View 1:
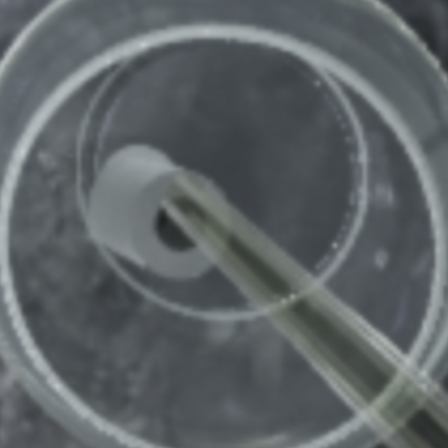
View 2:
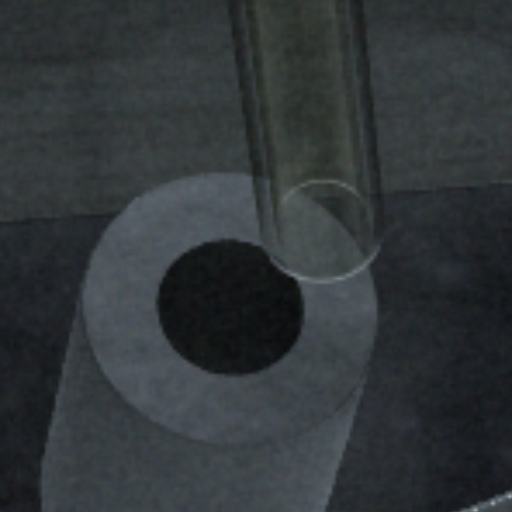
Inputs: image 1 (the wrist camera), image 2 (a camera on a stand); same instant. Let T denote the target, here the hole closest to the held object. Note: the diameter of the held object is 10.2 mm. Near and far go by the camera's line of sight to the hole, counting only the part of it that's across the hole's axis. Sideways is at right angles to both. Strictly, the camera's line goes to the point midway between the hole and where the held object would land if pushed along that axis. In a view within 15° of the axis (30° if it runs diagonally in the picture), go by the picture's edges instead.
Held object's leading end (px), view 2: (322, 226)
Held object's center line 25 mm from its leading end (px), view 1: (217, 228)
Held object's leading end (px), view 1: (183, 196)
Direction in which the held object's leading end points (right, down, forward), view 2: [0.04, 0.44, 0.90]

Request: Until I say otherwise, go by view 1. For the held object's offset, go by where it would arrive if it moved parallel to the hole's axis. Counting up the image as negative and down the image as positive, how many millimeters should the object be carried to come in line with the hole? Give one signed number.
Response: +6.1 mm

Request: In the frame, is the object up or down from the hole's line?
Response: It's up from the line in the frame.
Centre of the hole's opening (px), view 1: (180, 224)
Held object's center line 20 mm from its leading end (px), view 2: (309, 121)

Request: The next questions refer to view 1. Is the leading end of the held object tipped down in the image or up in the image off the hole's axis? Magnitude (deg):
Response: 10° up

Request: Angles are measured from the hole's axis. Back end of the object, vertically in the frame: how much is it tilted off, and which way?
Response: 10°, down
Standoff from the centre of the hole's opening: 0.89 cm
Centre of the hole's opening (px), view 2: (230, 307)

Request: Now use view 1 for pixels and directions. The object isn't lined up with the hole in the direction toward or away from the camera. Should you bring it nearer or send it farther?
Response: Farther
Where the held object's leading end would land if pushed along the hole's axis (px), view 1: (171, 192)
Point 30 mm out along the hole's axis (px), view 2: (270, 156)
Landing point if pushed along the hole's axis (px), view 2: (310, 270)
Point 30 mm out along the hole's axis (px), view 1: (226, 241)

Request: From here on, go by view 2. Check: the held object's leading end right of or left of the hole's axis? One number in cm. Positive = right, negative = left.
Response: 0.55

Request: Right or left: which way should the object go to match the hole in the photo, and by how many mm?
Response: Left, 5.5 mm
